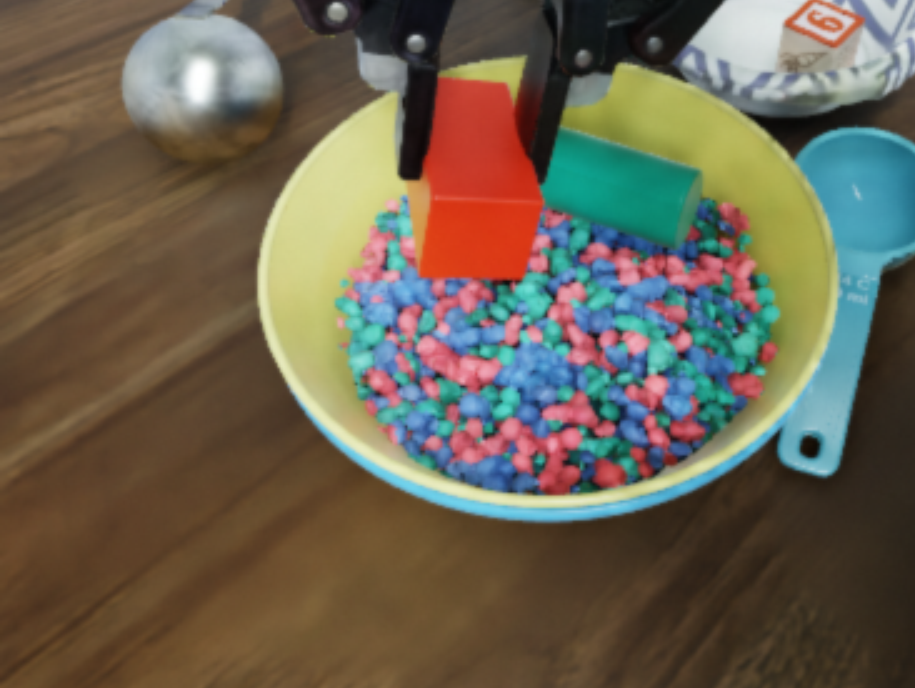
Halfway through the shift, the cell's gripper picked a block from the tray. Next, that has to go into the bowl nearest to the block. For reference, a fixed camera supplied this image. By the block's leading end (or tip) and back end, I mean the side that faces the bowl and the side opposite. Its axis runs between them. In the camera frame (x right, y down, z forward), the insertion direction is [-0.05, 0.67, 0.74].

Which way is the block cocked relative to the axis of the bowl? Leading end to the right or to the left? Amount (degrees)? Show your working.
Leading end at [459, 212]
20 mm back along its center line: [468, 157]
If it were straight, that would be at [452, 164]
The difference has a component of 16.3 px to the right
At about 3.6 px/mm, that's 16.3 / 3.6 = 4.5 mm
Its back end leans asin(4.5 / 20) = 13° that way, so its leading end points to the left
=> 13° left

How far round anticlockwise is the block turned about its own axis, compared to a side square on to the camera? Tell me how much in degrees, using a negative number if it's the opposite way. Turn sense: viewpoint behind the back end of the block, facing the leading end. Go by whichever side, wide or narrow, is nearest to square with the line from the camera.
13

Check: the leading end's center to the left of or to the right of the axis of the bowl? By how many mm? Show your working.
Leading end at [459, 212], bowl at [557, 239]
Gap along the axis ≈ 13.6 mm
Pushed straight in, it lands at [463, 242]
Its miss has a component of 94.5 px to the left
Scale that way ≈ 3.27 px/mm
Offset = 94.5 / 3.27 = 28.9 mm
=> 28.9 mm left

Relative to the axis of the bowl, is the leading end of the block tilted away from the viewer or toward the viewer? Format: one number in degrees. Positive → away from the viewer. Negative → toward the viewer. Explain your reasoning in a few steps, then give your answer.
If it were straight, the block would be seen about 43° from end-on
It's seen about 52° from end-on
Its back end leans 52 - 43 = 9° away from the viewer, so its leading end points toward the viewer
=> -9
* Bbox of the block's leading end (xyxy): [400, 150, 524, 281]
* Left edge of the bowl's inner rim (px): [272, 261]
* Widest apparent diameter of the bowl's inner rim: 558 px
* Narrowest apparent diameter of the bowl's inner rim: 427 px
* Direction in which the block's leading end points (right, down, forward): [-0.25, 0.77, 0.59]
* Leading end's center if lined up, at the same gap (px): [557, 209]
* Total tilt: 16°
